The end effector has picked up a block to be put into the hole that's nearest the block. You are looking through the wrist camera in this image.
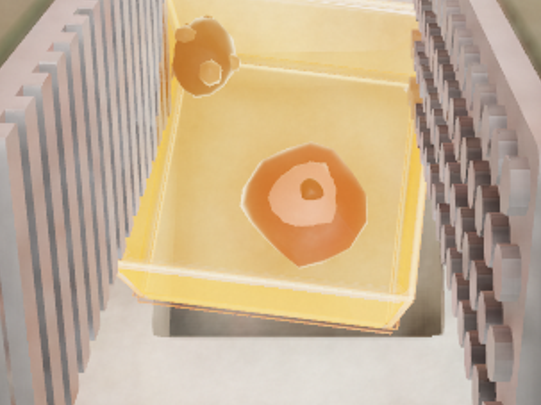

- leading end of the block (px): [284, 188]
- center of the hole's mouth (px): [300, 188]
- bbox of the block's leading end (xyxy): [132, 50, 424, 337]
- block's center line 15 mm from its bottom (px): [281, 132]
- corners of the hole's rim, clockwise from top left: [167, 54], [439, 49], [445, 336], [151, 337]
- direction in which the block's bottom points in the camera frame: [-0.02, 0.33, 0.94]
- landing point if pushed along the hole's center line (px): [286, 196]

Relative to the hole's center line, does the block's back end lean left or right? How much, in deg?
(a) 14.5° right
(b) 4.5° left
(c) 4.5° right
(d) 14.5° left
c

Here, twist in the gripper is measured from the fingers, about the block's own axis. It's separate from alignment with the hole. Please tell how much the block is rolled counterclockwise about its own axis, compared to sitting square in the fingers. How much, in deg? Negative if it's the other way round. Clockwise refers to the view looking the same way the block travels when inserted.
-6.9

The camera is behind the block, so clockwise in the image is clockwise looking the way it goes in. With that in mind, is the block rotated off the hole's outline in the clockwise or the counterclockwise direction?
It's rotated off in the clockwise direction.

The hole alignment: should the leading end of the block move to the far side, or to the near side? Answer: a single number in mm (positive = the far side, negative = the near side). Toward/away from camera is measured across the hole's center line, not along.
0.4

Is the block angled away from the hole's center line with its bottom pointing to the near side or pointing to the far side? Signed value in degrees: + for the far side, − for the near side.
-0.2
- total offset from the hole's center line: 1.8 mm
